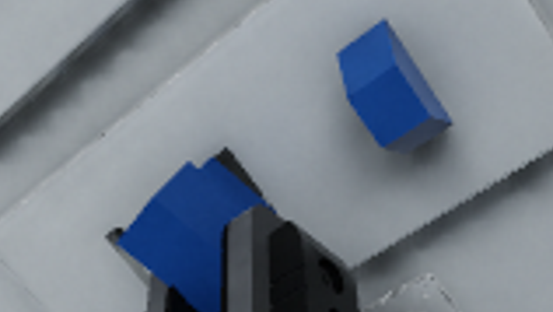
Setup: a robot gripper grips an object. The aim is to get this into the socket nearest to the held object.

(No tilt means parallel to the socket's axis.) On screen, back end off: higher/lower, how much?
Lower, 5°
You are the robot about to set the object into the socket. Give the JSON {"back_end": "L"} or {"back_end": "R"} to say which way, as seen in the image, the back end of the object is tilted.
{"back_end": "L"}
